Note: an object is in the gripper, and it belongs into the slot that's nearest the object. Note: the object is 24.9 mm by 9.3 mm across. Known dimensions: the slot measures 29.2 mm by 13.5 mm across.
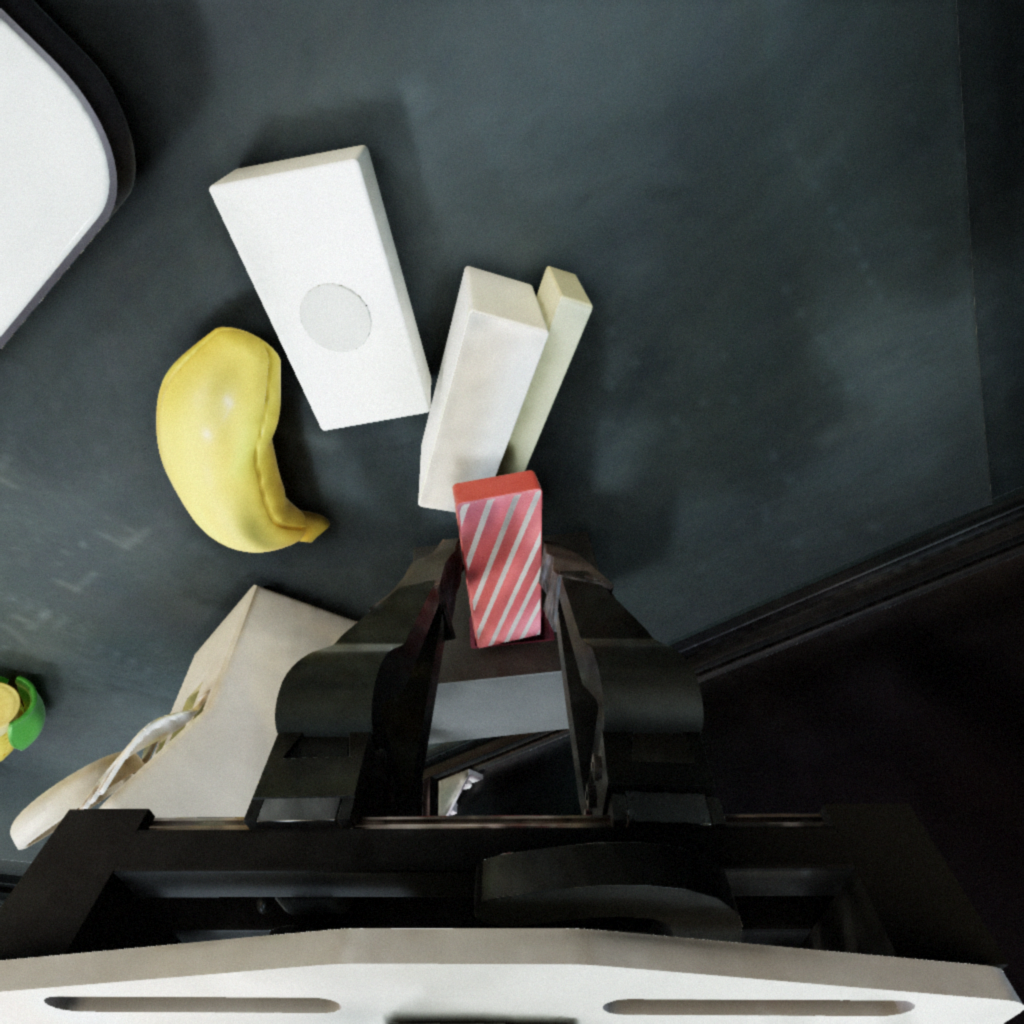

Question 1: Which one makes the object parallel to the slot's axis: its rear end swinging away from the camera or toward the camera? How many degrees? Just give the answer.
Away, 1°
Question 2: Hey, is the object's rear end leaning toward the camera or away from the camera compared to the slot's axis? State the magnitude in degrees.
Toward, 1°
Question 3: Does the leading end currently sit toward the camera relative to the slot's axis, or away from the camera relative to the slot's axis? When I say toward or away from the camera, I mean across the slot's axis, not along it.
Toward
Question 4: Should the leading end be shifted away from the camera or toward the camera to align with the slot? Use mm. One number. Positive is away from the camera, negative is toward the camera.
3
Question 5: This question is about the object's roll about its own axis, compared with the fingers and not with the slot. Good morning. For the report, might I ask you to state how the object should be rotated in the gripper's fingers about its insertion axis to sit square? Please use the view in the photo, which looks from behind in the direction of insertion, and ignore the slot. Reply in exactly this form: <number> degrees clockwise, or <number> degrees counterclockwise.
13 degrees clockwise
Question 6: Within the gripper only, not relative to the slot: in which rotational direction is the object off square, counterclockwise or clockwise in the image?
Counterclockwise
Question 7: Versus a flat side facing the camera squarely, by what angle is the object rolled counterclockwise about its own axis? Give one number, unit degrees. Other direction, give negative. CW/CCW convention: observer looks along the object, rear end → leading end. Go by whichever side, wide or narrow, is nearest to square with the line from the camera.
9
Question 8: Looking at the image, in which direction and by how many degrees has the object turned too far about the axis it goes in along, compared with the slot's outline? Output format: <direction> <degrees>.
counterclockwise 8
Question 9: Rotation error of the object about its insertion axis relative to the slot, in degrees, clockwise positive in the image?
-8
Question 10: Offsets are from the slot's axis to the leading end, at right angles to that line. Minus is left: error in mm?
-2 mm
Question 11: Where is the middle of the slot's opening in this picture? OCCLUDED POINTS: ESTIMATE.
x=511, y=628
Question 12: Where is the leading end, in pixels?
x=507, y=631
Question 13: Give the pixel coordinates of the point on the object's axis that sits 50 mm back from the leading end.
x=500, y=545
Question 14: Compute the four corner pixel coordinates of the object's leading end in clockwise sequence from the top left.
x=473, y=628, x=535, y=615, x=541, y=635, x=477, y=649
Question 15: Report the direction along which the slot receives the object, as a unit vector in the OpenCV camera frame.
[0.03, 0.73, 0.68]
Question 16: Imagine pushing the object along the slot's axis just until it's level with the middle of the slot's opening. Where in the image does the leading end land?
x=507, y=635
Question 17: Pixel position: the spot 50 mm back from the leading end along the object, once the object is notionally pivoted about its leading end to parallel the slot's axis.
x=501, y=542
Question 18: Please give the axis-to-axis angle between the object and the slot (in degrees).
1°
